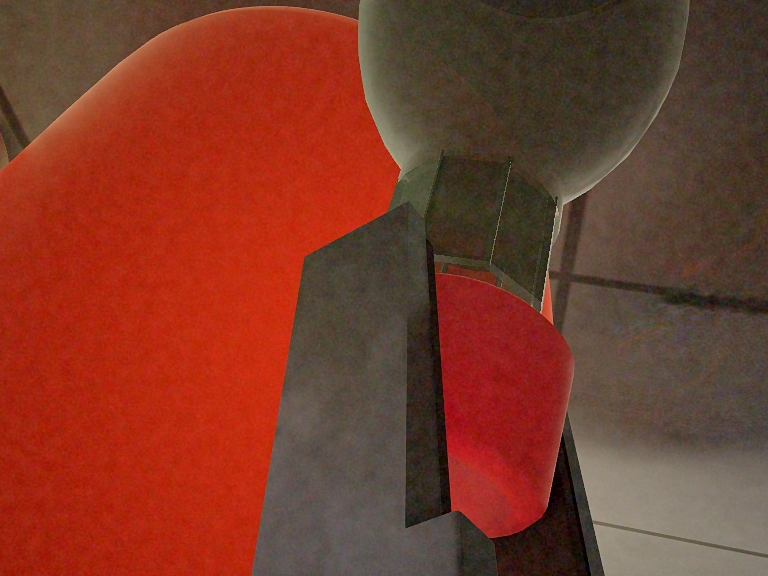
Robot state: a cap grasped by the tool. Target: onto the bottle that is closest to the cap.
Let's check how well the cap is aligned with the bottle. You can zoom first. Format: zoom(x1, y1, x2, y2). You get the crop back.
zoom(250, 110, 630, 490)
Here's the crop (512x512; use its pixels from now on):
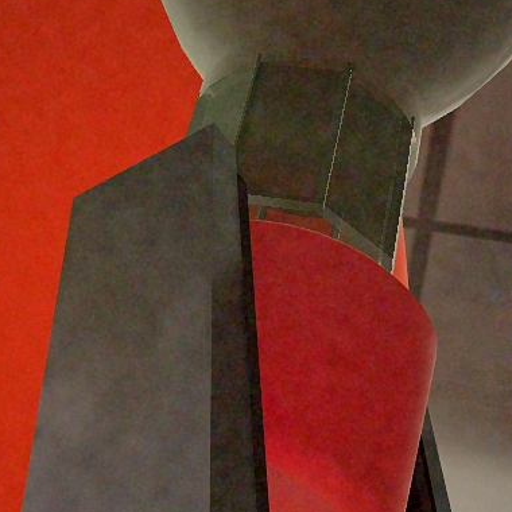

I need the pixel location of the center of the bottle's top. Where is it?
(272, 272)

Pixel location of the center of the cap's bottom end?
(285, 307)

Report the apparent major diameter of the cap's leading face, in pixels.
301 px

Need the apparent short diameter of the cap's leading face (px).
164 px

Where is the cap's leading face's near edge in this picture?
(306, 218)

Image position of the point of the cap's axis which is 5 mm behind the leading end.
(273, 347)

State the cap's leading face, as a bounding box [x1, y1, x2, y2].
[143, 209, 434, 389]

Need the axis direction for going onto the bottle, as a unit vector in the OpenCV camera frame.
[0.23, -0.78, 0.59]

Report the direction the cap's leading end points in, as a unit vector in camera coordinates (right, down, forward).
[0.29, -0.77, 0.57]

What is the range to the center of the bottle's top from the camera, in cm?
12.0 cm

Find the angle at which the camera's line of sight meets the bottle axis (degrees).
55 degrees

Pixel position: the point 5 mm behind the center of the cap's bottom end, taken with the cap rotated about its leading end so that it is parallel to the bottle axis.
(276, 347)

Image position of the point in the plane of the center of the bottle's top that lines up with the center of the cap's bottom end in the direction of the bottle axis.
(292, 275)

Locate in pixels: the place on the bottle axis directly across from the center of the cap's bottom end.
(265, 303)

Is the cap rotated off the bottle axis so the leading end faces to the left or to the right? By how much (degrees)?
right, 4 degrees

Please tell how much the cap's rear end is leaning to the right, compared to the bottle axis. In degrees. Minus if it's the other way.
-4
